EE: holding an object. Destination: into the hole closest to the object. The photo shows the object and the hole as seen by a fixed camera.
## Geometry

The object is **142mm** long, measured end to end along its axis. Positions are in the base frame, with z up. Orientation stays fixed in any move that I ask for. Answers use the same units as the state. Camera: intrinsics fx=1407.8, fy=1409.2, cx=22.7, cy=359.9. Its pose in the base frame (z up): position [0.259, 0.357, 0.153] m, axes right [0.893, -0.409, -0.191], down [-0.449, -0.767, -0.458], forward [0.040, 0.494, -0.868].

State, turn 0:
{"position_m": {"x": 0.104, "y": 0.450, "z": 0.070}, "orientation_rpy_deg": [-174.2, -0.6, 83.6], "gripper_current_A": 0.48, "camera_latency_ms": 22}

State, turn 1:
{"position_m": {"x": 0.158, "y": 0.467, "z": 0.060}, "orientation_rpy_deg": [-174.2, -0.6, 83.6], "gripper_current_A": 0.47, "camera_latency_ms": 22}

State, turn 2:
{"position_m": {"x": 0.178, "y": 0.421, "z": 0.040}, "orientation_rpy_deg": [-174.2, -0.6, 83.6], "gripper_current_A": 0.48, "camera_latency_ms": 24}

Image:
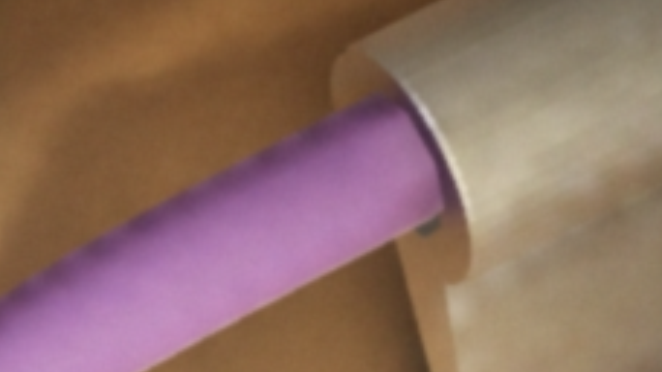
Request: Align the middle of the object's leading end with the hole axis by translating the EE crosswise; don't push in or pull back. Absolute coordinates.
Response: {"x": 0.178, "y": 0.423, "z": 0.035}
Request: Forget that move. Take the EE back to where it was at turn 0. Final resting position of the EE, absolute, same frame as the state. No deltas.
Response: {"x": 0.104, "y": 0.450, "z": 0.070}
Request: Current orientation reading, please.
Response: [-174.2, -0.6, 83.6]
